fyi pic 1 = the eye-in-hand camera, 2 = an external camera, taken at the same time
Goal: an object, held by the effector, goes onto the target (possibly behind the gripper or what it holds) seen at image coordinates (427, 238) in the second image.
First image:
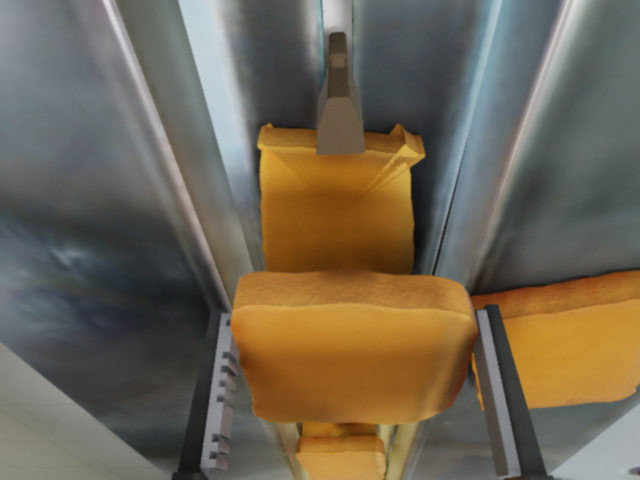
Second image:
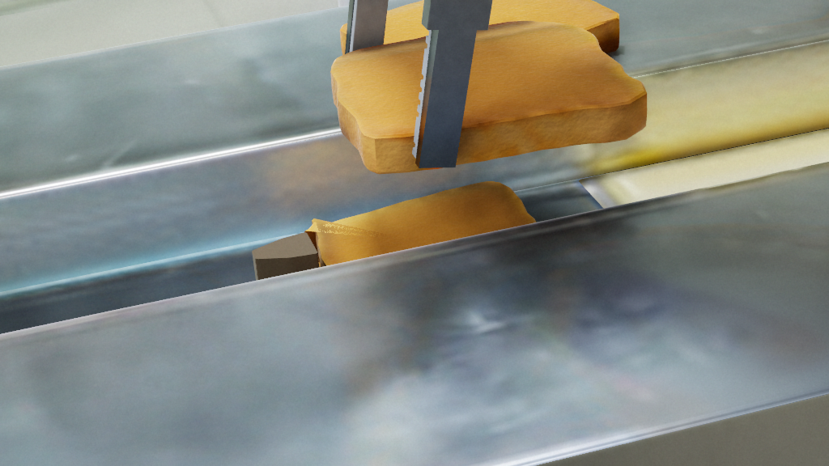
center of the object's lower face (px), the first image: (352, 344)
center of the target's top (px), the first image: (339, 225)
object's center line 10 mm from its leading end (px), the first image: (352, 370)
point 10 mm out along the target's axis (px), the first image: (339, 243)
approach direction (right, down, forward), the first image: [0.02, -0.73, 0.68]
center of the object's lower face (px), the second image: (478, 110)
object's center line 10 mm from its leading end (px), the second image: (477, 82)
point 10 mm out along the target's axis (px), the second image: (425, 212)
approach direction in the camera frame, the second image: [0.07, 0.87, 0.48]
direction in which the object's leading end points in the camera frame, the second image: [0.06, 0.88, 0.47]
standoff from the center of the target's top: 41.3 mm
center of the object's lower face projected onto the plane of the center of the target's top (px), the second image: (485, 220)
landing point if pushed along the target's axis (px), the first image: (349, 260)

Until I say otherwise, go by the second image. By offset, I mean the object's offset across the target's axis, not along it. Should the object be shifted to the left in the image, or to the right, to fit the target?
It should be shifted to the left.

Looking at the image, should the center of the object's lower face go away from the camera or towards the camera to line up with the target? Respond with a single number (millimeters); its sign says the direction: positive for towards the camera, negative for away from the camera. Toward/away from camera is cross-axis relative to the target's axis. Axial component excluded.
+10.0

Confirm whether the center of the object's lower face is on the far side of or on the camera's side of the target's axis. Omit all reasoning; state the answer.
far side
